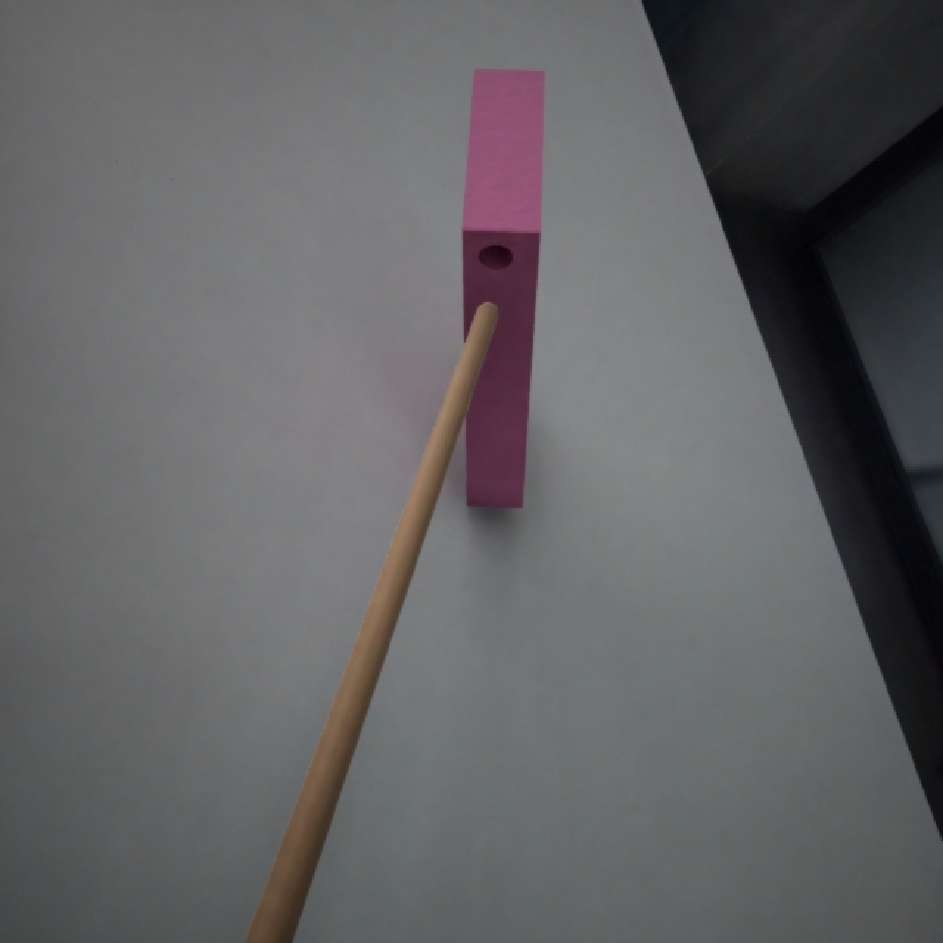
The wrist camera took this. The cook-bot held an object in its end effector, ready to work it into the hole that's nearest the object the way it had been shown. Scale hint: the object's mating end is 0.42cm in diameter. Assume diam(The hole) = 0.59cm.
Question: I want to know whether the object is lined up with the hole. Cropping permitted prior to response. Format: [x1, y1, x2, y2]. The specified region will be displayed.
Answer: [400, 200, 680, 480]
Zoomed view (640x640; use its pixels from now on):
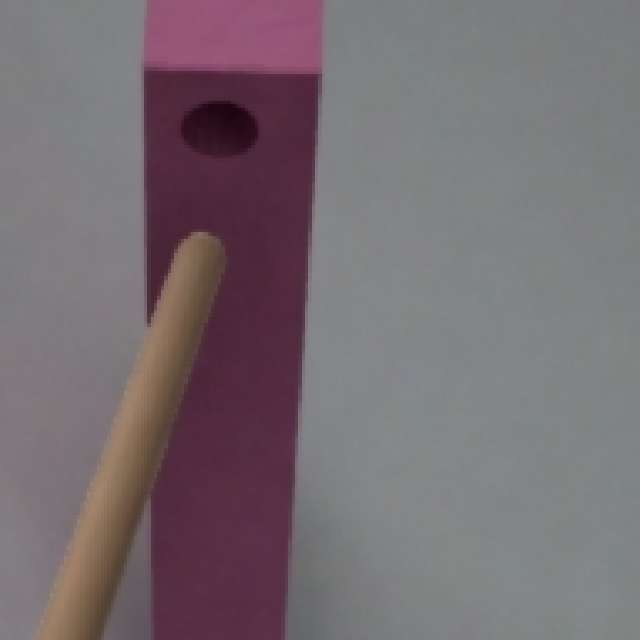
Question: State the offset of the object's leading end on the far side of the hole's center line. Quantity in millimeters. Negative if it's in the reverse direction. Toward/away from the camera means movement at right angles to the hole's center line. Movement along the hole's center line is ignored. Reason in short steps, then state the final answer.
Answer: Leading end at [207, 240], hole at [219, 129]
Gap along the axis ≈ 6.7 mm
Pushed straight in, it lands at [210, 175]
Its miss has a component of 45.5 px to the far side
Scale that way ≈ 9.17 px/mm
Offset = 45.5 / 9.17 = 5.0 mm
Answer: 5.0
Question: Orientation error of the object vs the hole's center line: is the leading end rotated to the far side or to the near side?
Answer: near side
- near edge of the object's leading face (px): [207, 224]
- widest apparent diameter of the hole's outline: 78 px
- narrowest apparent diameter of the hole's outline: 55 px
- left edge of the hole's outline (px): [180, 127]
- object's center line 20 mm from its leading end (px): [133, 451]
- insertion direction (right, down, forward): [0.05, -0.84, 0.55]
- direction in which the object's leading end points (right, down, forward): [0.27, -0.84, 0.48]
